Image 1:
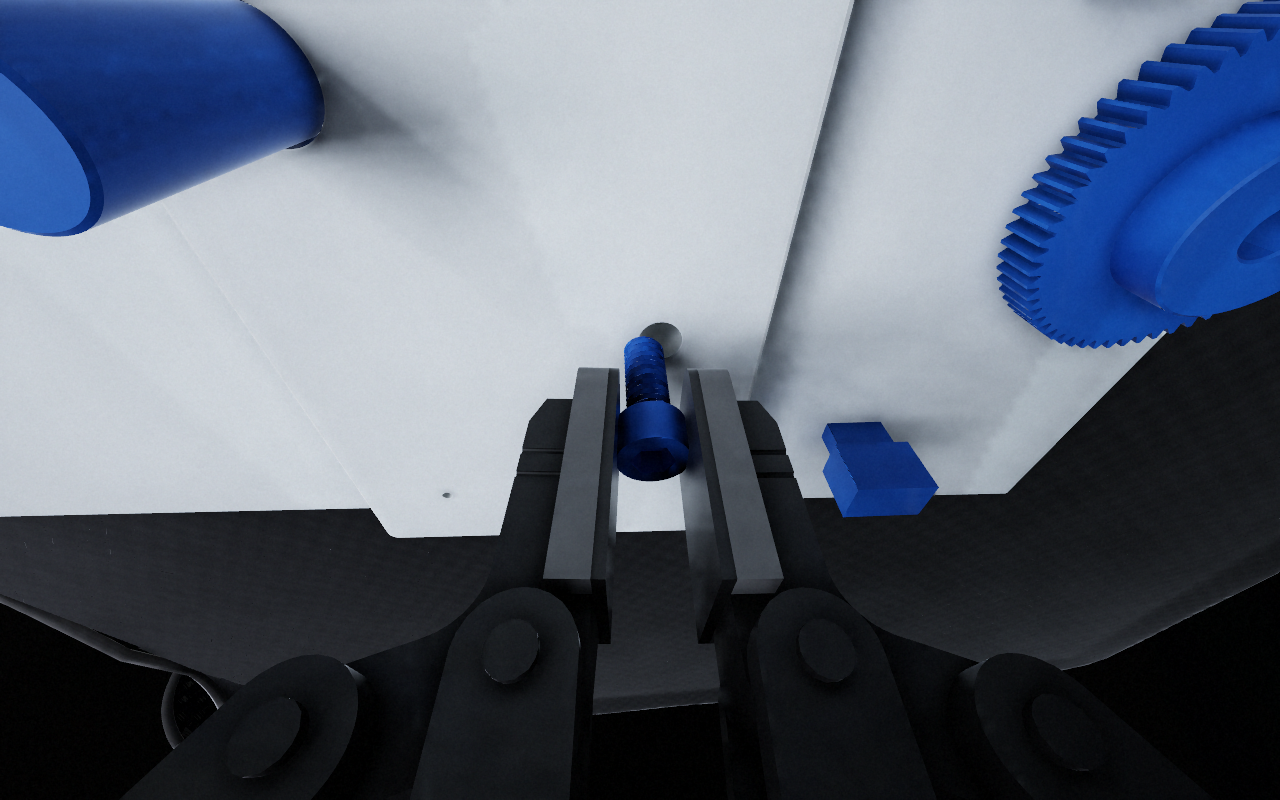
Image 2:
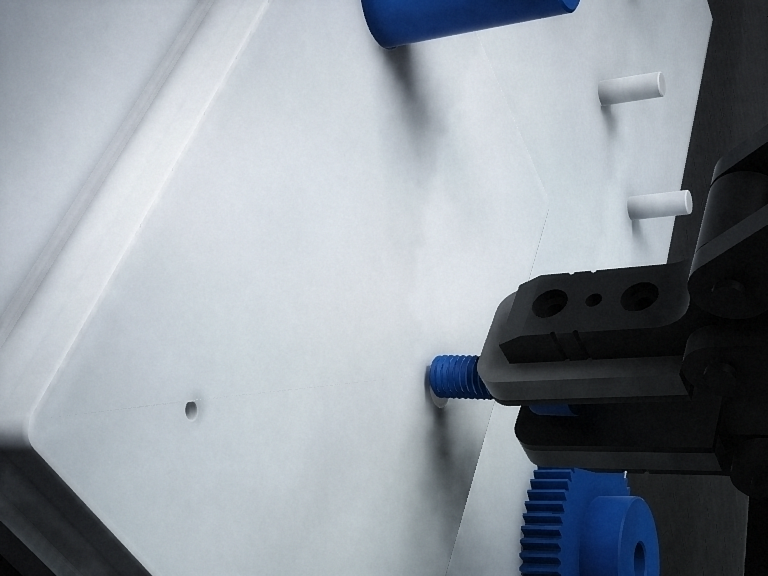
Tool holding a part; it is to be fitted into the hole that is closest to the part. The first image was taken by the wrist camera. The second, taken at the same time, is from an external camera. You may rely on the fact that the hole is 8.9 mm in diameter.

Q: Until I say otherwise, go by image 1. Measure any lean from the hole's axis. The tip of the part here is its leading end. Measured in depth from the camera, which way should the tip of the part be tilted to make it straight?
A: Away from the camera
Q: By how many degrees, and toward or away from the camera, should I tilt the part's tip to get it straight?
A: 5 degrees, away from the camera.
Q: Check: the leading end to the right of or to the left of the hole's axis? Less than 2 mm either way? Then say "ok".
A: Left
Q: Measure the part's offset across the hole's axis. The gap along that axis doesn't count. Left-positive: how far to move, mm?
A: -3.8 mm
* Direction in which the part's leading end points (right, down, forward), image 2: [-0.86, 0.01, 0.52]
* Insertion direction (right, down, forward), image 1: [-0.04, -0.67, 0.74]
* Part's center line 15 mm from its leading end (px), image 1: (648, 403)
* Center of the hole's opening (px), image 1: (660, 341)
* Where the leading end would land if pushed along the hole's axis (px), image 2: (432, 376)
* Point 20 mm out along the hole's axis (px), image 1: (669, 405)
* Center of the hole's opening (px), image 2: (440, 383)
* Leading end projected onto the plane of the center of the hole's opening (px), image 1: (643, 346)
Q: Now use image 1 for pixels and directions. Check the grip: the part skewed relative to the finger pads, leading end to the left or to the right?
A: Left
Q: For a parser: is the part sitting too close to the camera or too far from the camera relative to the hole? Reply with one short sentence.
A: It is too far from the camera.
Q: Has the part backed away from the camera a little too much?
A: Yes
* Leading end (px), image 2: (439, 376)
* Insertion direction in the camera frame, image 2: [-0.88, 0.08, 0.47]
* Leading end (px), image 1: (643, 350)
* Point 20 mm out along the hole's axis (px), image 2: (537, 379)
